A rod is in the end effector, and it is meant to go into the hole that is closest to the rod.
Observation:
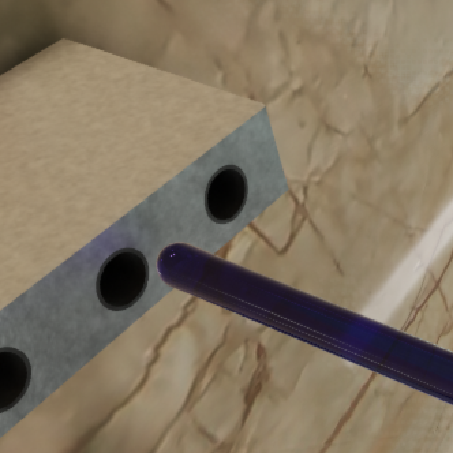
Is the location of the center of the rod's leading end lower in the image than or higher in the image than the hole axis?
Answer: higher
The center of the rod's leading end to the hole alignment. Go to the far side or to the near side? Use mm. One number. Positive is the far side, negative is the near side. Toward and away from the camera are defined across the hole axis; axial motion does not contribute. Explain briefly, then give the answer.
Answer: Leading end at (163, 258), hole at (123, 279)
Gap along the axis ≈ 2.3 mm
Pushed straight in, it lands at (150, 253)
Its miss has a component of 15.5 px to the far side
Scale that way ≈ 5.53 px/mm
Offset = 15.5 / 5.53 = 2.8 mm
Answer: -2.8
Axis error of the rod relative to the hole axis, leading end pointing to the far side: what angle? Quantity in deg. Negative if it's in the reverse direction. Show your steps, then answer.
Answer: If it were straight, the rod would be seen about 49° from end-on
It's seen about 50° from end-on
Its back end leans 50 - 49 = 1° to the far side, so its leading end points to the near side
Answer: -1
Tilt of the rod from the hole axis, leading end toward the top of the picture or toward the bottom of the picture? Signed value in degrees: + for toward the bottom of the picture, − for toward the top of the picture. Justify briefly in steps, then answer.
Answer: Leading end at (163, 258)
30 mm back along its center line: (345, 333)
If it were straight, that would be at (345, 329)
The difference has a component of 4.2 px toward the bottom of the picture
At about 7.75 px/mm, that's 4.2 / 7.75 = 0.5 mm
Its back end leans asin(0.5 / 30) = 1° that way, so its leading end points toward the top of the picture
Answer: -1
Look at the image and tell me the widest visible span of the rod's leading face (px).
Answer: 40 px
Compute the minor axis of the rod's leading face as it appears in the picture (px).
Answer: 29 px
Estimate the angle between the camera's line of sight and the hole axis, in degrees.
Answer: 48°
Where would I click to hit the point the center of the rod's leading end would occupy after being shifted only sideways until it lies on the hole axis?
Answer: (136, 284)
